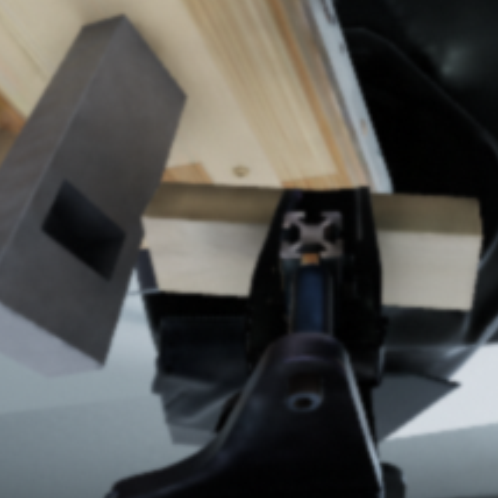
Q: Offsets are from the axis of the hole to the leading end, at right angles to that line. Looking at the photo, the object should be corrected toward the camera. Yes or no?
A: Yes
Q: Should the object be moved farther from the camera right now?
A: No
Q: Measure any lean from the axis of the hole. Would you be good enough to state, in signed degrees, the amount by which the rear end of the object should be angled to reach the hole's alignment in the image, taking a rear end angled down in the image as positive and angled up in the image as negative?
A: -16°
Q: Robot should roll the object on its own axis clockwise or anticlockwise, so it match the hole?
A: anticlockwise
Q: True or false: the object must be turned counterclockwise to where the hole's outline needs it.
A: True
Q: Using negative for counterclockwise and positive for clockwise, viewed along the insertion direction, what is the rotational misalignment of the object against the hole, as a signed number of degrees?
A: +13°
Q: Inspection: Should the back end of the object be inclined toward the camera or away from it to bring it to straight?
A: The back end should be inclined 10° toward the camera.
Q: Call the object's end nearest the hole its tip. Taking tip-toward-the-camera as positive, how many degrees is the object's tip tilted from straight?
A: 10 degrees
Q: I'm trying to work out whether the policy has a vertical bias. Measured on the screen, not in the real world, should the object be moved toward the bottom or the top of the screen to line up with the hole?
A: Top
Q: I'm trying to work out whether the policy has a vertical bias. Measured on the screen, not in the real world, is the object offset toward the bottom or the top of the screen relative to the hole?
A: Bottom
